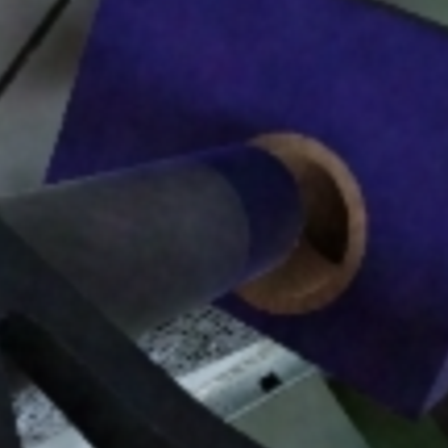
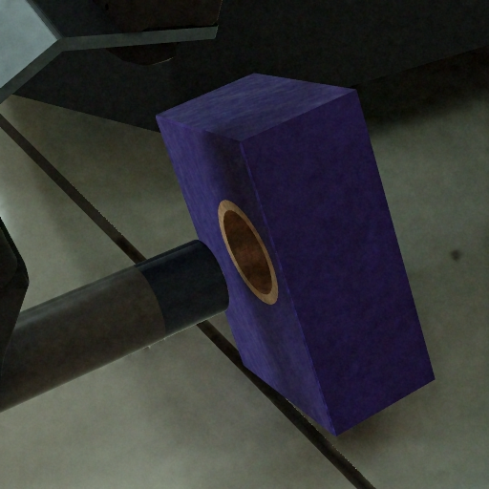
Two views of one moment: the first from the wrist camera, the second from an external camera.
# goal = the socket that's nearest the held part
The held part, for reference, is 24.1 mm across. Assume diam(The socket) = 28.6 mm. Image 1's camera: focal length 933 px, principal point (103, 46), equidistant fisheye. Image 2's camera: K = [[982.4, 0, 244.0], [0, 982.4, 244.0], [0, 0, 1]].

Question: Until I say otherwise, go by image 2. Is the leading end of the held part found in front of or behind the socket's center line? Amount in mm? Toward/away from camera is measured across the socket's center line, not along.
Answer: Behind, 4.2 mm
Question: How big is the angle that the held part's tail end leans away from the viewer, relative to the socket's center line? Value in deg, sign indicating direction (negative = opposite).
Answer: -4
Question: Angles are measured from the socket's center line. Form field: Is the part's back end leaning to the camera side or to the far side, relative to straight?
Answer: The back end leans 4° to the camera side.
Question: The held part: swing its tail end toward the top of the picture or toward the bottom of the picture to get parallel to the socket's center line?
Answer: Down
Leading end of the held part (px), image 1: (244, 209)
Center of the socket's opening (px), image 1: (282, 224)
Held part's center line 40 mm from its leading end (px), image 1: (121, 253)
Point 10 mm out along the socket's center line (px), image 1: (257, 231)
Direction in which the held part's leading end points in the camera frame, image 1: [0.58, -0.02, 0.82]
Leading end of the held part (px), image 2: (210, 275)
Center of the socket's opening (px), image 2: (247, 252)
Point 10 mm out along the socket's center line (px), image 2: (219, 266)
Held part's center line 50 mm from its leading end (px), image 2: (60, 340)
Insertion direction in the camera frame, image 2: [0.85, -0.42, 0.31]
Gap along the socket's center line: 12.6 mm
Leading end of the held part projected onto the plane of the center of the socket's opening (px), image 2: (245, 257)
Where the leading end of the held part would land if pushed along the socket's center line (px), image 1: (276, 202)
